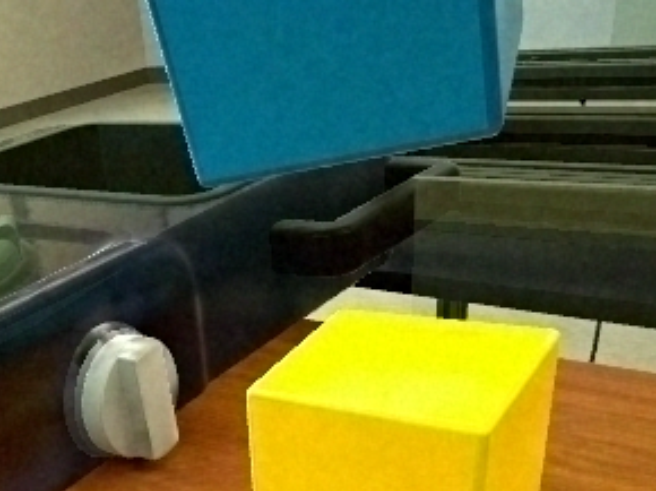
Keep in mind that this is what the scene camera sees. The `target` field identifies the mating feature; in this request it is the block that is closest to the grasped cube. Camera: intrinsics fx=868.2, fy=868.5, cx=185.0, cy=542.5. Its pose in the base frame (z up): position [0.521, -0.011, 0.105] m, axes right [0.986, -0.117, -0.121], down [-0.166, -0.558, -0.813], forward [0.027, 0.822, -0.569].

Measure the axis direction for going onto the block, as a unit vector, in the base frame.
[0.00, 0.00, -1.00]
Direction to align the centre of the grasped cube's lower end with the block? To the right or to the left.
Right
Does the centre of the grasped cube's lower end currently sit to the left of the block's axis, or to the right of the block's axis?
Left
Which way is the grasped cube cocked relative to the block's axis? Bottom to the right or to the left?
Right
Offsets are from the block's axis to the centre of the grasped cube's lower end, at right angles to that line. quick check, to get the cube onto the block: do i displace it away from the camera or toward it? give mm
away from the camera, 2 mm
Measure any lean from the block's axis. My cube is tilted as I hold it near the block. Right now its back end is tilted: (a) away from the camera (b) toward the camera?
b
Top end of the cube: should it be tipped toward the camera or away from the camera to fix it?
away
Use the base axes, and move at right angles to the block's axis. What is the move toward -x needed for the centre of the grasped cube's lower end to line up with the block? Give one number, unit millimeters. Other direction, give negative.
-5
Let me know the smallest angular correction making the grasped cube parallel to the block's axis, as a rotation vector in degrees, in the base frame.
[-6, 12, 0]
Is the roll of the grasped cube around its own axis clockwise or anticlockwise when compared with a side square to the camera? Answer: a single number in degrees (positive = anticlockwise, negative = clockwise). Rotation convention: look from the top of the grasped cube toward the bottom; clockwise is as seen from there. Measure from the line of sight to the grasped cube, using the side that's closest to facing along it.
-13.5
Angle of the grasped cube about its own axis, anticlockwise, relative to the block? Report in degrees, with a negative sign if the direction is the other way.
+11.9
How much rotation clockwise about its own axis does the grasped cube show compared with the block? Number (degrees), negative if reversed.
-11.9
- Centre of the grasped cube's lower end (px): (365, 107)
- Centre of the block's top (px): (403, 358)
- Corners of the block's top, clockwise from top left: (238, 391), (338, 305), (563, 327), (493, 432)
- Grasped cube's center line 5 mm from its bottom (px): (356, 57)
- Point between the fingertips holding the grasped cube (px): (352, 12)
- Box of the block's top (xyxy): [238, 305, 563, 432]
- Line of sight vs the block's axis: 66.0°
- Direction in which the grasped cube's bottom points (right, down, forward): [0.30, 0.70, 0.65]
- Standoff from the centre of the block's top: 29 mm
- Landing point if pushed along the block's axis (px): (366, 366)
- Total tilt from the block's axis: 13.0°
